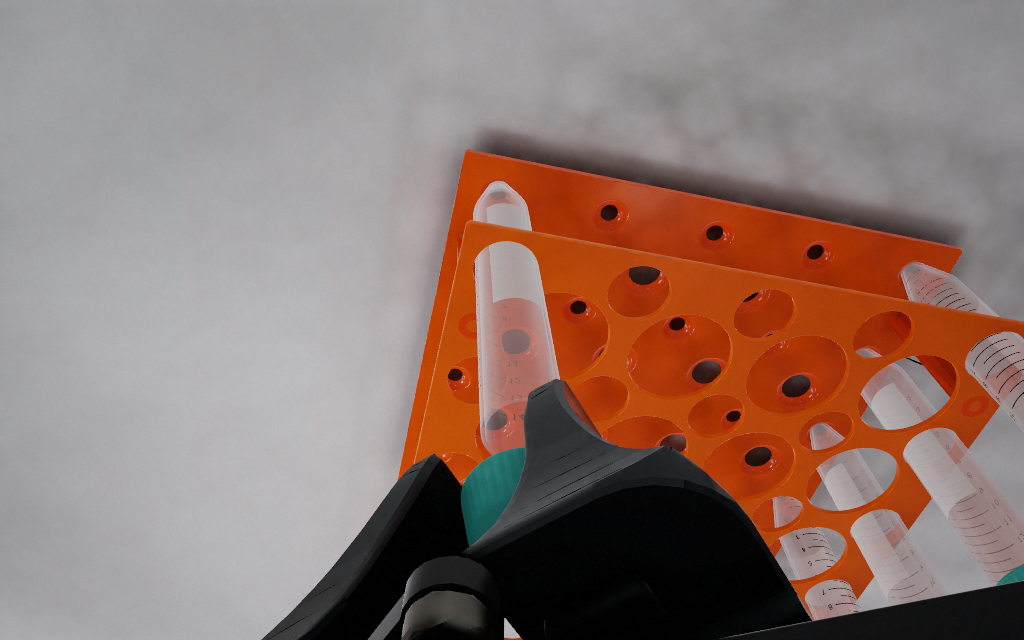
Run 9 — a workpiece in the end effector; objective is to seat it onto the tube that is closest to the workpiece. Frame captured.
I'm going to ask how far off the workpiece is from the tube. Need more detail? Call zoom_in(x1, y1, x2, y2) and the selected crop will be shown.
zoom_in(430, 380, 650, 600)
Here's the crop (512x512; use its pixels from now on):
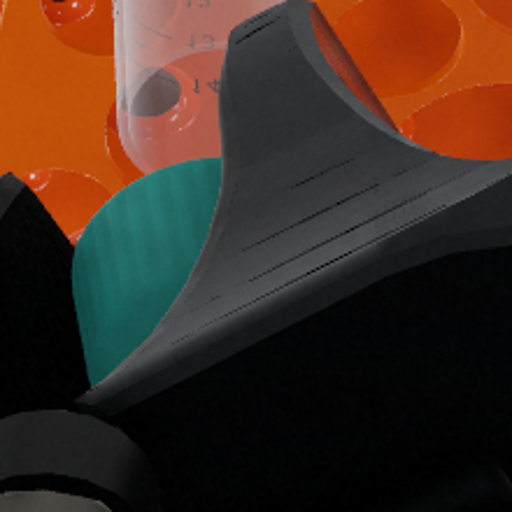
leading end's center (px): [210, 261]
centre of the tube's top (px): [220, 121]
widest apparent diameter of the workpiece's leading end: 278 px
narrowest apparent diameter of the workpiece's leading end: 202 px
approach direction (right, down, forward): [-0.05, -0.55, 0.83]
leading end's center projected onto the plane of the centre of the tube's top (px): [199, 140]

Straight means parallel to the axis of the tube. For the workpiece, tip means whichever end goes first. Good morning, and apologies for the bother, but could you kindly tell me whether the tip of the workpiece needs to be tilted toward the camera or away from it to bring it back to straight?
Toward

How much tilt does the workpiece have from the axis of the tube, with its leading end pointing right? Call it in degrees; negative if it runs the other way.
-5
